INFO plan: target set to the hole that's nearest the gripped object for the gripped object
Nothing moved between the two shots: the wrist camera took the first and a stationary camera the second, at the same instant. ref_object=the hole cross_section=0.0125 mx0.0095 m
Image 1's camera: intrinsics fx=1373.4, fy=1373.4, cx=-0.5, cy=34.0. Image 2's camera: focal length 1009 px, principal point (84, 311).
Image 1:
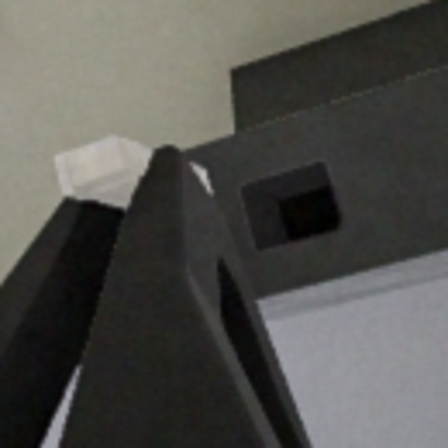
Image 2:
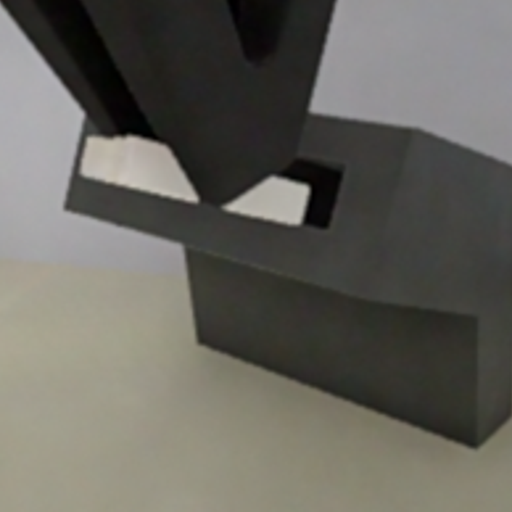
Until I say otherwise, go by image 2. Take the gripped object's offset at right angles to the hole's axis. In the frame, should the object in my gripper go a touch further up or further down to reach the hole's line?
up
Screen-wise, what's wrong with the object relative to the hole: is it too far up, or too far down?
It's too far down on the screen.
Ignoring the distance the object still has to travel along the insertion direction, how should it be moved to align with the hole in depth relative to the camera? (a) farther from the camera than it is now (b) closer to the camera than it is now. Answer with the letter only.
a
